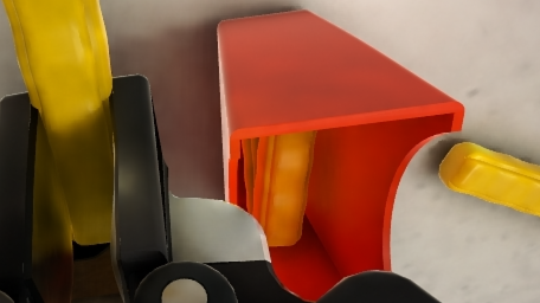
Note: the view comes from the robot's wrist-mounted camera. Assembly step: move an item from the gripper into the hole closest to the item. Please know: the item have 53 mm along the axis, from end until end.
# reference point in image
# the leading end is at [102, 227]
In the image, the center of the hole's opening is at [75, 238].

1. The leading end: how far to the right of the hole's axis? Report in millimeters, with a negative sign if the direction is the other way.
5
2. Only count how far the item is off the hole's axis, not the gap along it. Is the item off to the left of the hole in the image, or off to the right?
It's off to the right.
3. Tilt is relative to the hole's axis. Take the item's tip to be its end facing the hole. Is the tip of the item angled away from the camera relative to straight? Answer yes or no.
yes
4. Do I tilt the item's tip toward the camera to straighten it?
Yes.
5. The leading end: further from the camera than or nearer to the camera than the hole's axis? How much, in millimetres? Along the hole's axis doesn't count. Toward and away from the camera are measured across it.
nearer, 5 mm
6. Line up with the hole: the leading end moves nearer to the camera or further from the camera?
further
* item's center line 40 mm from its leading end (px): [57, 28]
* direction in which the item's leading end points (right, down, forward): [0.14, 0.76, 0.63]
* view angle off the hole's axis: 53°
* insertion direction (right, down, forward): [0.16, 0.81, 0.56]
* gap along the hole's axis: 5 mm
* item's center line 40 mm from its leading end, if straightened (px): [54, 20]
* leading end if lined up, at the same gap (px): [70, 218]
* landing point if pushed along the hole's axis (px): [107, 248]
